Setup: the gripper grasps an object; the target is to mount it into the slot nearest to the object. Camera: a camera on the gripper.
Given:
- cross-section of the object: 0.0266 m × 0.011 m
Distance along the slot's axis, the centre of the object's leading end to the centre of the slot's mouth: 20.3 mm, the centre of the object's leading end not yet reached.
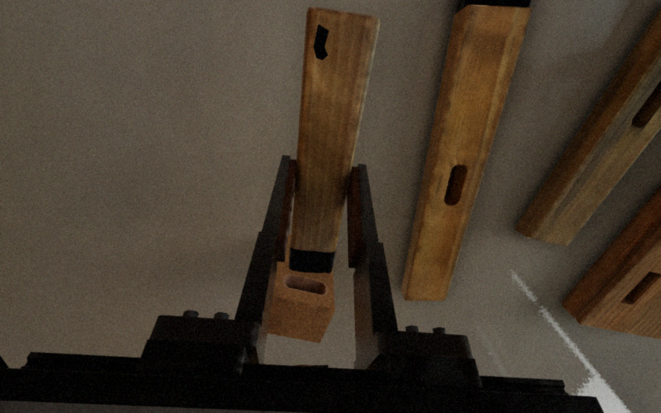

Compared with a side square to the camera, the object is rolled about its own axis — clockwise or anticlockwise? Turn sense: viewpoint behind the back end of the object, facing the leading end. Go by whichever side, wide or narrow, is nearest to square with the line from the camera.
anticlockwise

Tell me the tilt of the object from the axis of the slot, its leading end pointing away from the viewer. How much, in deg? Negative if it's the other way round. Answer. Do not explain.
10

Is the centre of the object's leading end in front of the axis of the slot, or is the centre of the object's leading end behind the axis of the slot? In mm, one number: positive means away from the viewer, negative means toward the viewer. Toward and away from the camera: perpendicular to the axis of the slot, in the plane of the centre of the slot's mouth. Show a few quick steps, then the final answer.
Leading end at [310, 267], slot at [305, 284]
Gap along the axis ≈ 20.3 mm
Pushed straight in, it lands at [301, 290]
Its miss has a component of 7.0 px toward the viewer
Scale that way ≈ 1.08 px/mm
Offset = 7.0 / 1.08 = 6.5 mm
Answer: -6.5

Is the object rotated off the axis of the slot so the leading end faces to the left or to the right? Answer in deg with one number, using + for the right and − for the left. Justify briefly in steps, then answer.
Leading end at [310, 267]
50 mm back along its center line: [319, 200]
If it were straight, that would be at [336, 197]
The difference has a component of 14.6 px to the left
At about 1.91 px/mm, that's 14.6 / 1.91 = 7.6 mm
Its back end leans asin(7.6 / 50) = 9° that way, so its leading end points to the right
Answer: 9
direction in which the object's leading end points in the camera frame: [-0.13, 0.80, 0.59]
